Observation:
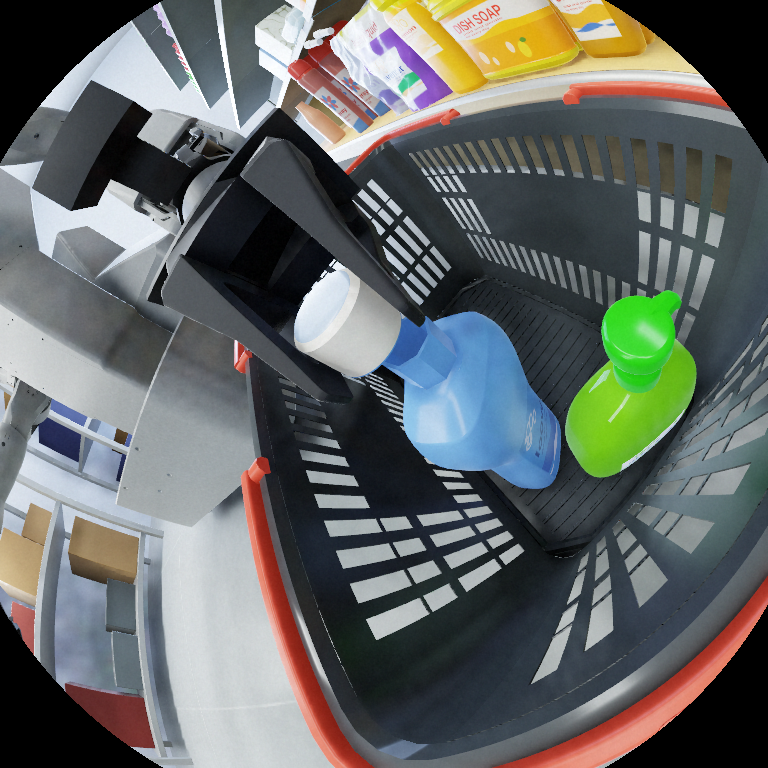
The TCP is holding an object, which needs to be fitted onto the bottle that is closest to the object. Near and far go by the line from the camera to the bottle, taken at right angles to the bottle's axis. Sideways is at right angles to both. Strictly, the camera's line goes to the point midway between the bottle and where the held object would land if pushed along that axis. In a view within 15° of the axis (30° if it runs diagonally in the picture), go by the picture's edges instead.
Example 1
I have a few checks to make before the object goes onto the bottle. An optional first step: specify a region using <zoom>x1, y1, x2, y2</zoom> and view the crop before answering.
<zoom>300, 290, 470, 460</zoom>
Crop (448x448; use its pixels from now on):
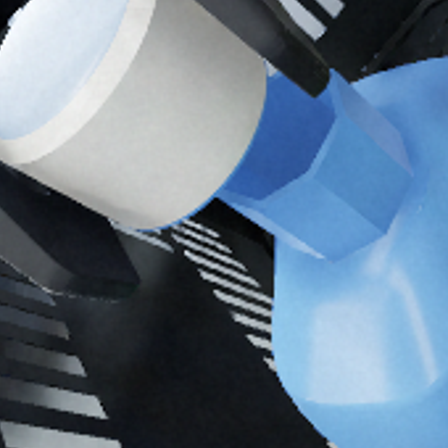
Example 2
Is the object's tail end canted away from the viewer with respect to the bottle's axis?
no
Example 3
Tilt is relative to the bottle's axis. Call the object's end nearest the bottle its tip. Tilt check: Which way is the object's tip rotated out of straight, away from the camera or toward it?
The tip is rotated 4° away from the camera.
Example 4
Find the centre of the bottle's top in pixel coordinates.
(274, 133)
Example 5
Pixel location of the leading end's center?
(178, 124)
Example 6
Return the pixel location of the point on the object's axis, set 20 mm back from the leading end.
(62, 46)
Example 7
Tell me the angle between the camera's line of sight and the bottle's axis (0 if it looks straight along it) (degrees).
52°
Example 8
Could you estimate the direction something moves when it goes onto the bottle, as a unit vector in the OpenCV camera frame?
[0.66, 0.40, 0.63]
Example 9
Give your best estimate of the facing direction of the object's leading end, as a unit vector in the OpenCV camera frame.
[0.64, 0.36, 0.68]
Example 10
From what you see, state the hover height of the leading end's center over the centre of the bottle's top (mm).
13.9 mm
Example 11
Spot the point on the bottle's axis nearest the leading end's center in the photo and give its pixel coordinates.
(207, 81)
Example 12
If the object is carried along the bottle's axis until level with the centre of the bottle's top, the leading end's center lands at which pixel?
(248, 174)
